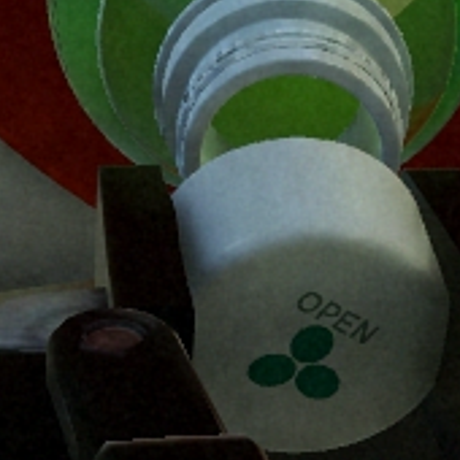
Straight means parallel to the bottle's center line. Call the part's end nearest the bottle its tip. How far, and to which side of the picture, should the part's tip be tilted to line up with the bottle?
4° to the right

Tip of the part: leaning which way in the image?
Left

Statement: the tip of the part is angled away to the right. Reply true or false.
false

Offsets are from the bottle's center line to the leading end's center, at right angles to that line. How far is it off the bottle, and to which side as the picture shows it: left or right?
2 mm to the left

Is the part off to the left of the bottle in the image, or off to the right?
It's off to the left.

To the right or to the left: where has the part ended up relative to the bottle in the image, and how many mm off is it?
To the left, 2 mm

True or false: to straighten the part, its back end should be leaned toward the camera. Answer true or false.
true

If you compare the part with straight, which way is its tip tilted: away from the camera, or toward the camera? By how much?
Toward the camera, 9 degrees

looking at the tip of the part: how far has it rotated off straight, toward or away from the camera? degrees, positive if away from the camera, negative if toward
-9°

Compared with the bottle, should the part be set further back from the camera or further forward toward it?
Further forward
